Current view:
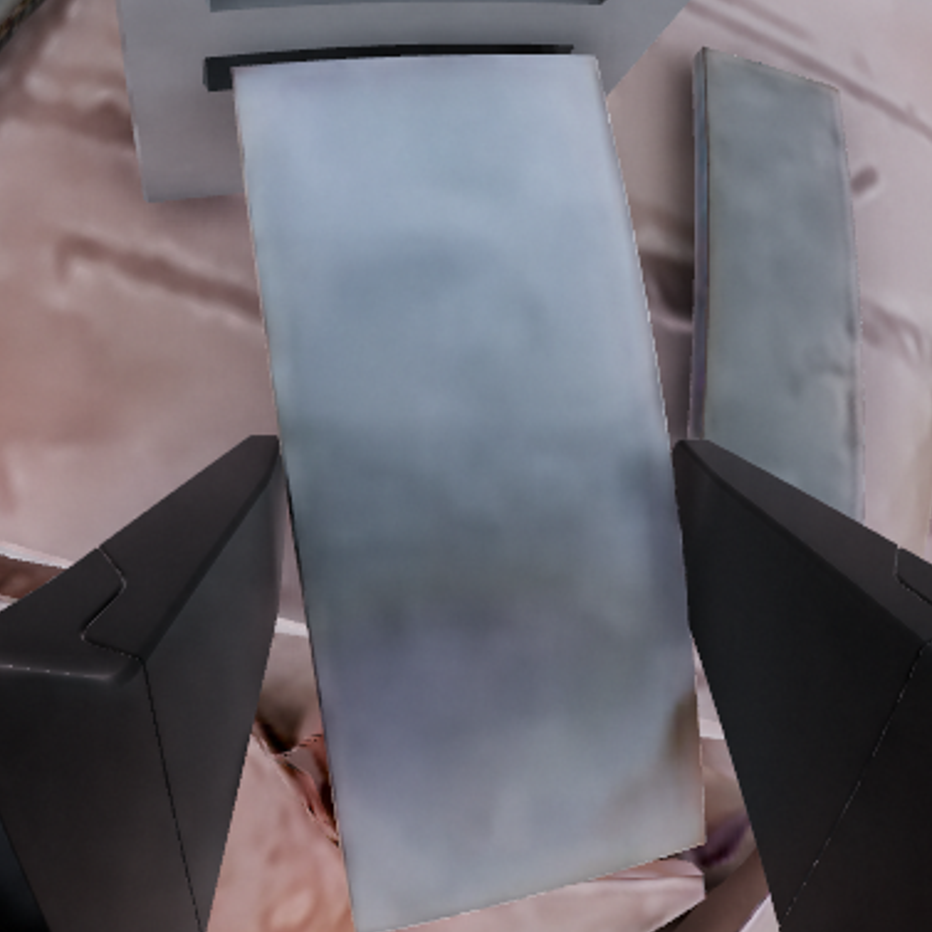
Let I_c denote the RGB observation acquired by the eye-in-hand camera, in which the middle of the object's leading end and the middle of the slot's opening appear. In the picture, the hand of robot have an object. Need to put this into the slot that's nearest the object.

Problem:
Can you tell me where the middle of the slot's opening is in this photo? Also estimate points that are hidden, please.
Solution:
(391, 62)
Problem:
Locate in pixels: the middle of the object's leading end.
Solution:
(415, 65)
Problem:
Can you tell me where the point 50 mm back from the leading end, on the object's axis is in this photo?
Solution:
(483, 468)
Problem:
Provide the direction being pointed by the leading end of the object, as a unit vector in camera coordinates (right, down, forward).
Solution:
[-0.14, -0.99, 0.07]
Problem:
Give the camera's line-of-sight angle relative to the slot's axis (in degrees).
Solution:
61°
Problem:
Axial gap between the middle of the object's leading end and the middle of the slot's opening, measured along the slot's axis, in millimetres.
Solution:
1 mm
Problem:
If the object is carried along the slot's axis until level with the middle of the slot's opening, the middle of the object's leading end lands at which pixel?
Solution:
(414, 59)
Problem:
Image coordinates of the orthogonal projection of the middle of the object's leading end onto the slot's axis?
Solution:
(393, 69)
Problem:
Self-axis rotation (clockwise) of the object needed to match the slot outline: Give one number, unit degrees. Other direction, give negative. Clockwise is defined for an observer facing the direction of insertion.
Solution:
3
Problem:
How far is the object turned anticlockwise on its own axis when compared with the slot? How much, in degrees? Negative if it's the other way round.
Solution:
3
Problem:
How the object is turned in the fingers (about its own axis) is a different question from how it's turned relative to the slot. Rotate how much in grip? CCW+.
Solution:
+8°
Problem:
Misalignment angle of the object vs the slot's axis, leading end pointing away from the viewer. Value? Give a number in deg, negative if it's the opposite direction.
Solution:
-1
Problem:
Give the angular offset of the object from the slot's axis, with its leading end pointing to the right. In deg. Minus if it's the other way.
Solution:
1
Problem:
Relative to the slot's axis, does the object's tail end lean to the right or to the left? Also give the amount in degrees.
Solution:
left, 1°
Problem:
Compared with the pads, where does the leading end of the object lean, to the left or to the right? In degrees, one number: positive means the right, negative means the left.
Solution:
-9
